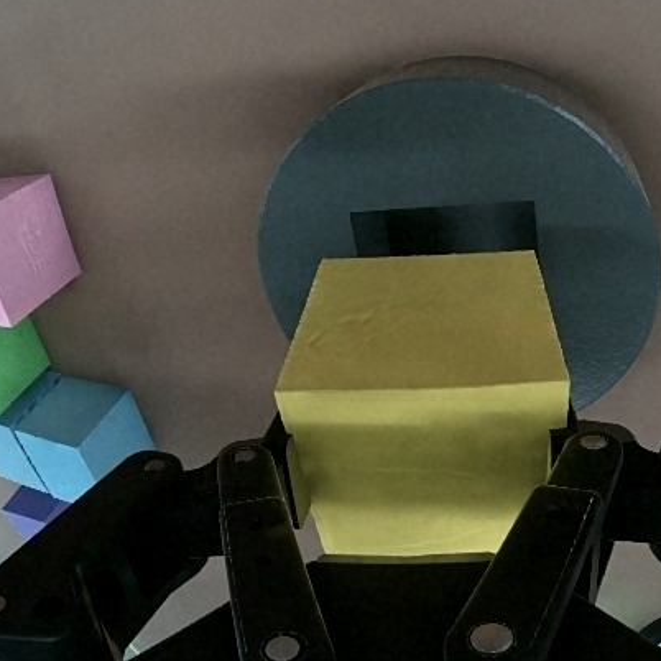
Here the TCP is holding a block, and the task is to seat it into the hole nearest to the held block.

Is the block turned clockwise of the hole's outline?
Yes.
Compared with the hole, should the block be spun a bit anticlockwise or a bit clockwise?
anticlockwise
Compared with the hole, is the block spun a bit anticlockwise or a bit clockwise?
clockwise
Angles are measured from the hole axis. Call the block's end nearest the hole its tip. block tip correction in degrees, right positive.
9
